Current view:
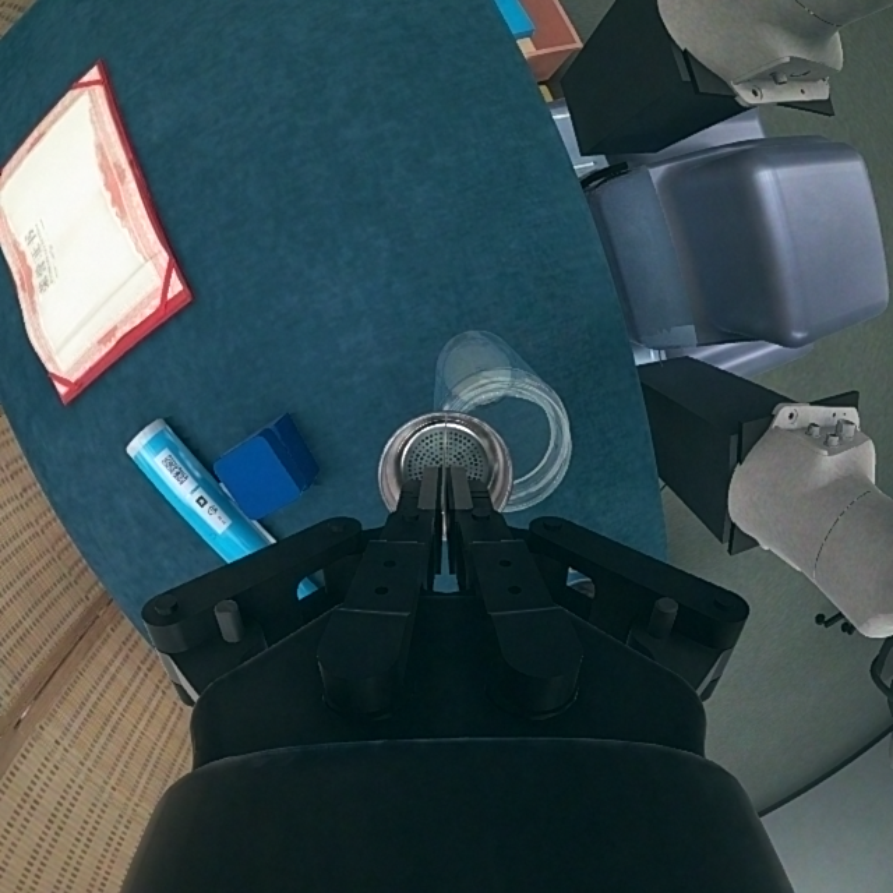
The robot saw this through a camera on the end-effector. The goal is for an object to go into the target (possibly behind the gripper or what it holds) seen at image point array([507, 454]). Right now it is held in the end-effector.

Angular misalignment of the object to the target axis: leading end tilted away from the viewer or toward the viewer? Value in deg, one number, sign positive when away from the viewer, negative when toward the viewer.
+8
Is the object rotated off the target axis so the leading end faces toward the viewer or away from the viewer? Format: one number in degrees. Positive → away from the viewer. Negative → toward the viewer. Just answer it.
+8
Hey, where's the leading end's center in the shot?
x=445, y=468
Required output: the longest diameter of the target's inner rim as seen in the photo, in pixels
119
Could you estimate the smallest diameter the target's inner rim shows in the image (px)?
107
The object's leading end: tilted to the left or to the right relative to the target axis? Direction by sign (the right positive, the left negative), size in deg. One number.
-2
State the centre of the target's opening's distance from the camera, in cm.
19.5 cm
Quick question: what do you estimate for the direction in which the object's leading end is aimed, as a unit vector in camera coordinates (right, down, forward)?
[-0.02, -0.22, 0.97]
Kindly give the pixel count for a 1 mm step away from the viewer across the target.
2.1
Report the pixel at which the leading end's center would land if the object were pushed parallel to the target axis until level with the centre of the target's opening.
x=445, y=456
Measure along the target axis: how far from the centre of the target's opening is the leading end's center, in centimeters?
1.2 cm
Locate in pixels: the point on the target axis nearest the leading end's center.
x=511, y=465
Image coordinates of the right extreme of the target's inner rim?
x=564, y=442
